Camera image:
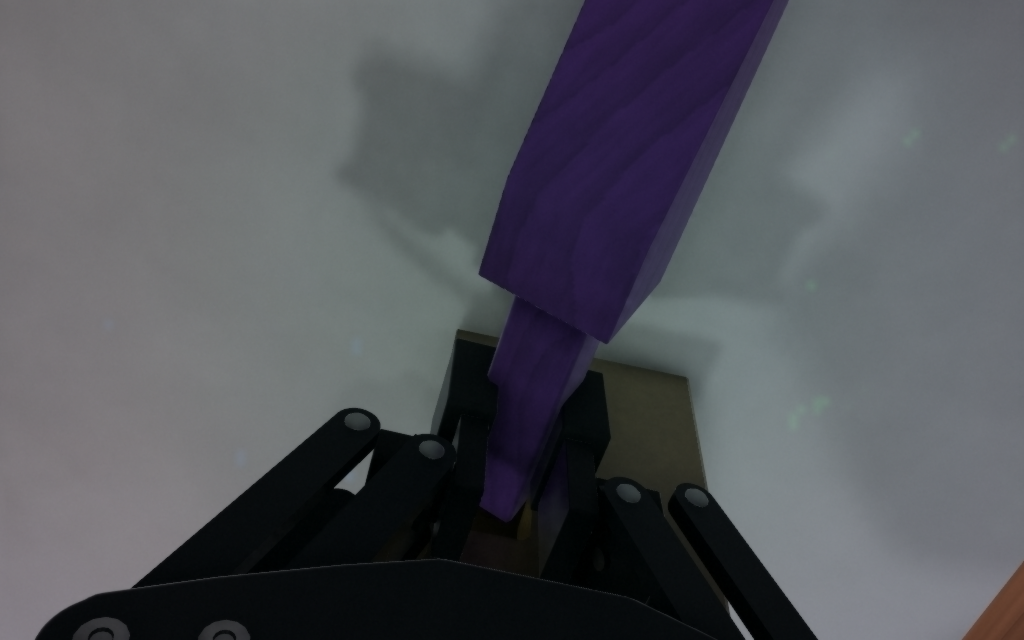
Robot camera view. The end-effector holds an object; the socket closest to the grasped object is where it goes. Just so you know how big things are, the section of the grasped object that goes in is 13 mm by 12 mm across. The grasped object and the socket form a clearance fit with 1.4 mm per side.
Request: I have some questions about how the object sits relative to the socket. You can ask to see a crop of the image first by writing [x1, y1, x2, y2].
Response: [280, 180, 680, 580]
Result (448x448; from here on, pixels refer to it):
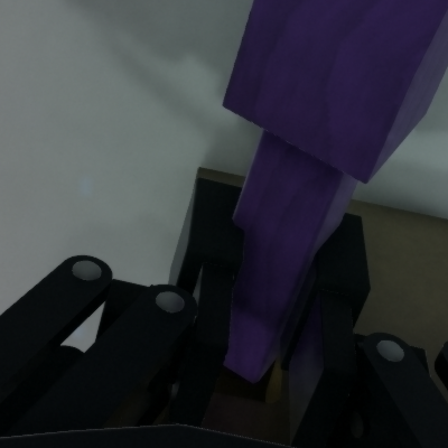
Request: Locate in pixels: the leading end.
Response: (240, 343)
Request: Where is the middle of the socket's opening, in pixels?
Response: (236, 356)
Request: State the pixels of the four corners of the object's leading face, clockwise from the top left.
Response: (228, 301), (291, 339), (253, 389), (186, 347)
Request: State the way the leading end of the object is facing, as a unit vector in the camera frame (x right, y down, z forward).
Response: [-0.27, 0.78, 0.56]
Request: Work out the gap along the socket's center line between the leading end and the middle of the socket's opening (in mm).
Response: 2.7 mm
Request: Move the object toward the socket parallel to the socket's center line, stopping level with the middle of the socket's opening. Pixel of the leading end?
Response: (237, 355)
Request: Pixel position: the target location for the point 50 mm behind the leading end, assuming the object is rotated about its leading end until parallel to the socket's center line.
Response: (319, 67)
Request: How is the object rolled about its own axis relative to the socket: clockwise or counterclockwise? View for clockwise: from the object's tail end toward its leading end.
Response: clockwise
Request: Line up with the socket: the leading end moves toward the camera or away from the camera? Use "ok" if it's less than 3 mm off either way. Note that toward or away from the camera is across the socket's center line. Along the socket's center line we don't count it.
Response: ok
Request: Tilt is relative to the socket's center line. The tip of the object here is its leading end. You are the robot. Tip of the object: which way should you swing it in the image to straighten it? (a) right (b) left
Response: a
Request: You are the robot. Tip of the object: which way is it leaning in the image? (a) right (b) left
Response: b
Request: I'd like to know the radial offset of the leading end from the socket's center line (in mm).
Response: 0.3 mm
